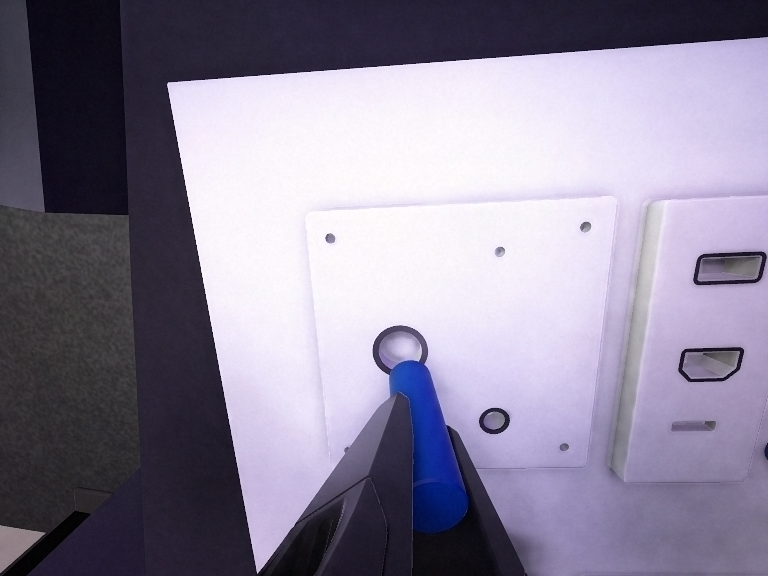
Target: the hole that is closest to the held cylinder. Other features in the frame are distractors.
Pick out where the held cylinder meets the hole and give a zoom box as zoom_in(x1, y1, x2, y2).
zoom_in(280, 260, 580, 560)
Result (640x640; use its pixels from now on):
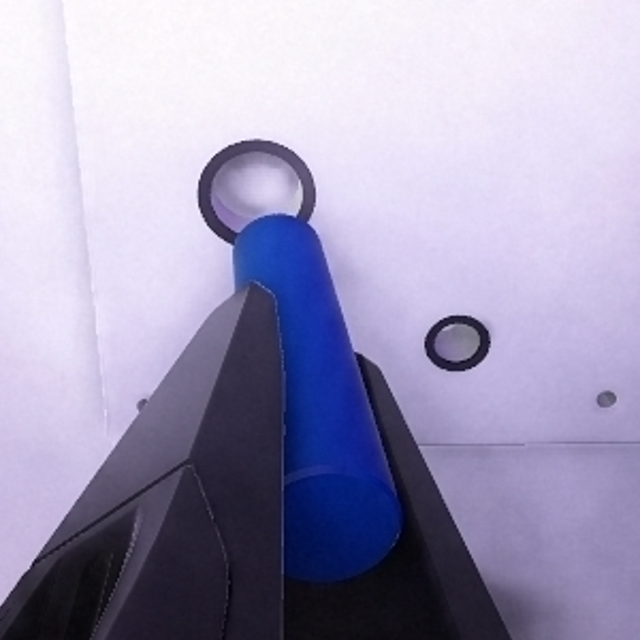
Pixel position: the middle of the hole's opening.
(256, 195)
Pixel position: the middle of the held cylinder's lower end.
(277, 252)
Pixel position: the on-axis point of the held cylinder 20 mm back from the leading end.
(290, 330)
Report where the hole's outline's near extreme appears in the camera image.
(253, 151)
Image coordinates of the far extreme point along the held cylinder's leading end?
(279, 290)
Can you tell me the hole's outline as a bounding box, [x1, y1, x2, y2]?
[210, 152, 302, 238]
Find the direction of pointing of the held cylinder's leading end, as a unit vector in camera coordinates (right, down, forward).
[-0.02, -0.29, 0.96]
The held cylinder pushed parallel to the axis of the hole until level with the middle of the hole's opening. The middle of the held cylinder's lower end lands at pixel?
(275, 237)
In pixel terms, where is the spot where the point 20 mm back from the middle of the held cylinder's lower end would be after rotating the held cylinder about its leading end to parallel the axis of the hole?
(283, 322)
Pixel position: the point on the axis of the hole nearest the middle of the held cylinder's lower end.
(256, 208)
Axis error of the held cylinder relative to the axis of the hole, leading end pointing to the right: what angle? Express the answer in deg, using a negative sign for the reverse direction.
-3
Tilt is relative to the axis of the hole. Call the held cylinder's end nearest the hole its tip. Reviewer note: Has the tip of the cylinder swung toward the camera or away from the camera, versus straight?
The tip has swung 4° toward the camera.
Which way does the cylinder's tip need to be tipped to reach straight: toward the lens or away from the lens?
Away from the lens, by 4°.
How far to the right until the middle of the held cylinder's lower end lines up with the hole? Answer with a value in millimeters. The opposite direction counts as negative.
-3.1
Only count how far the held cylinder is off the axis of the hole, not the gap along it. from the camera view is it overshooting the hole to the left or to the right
to the right
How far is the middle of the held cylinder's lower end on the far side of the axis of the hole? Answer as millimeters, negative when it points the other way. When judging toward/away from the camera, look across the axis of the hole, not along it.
8.7
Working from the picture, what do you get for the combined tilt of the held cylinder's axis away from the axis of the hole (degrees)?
5°
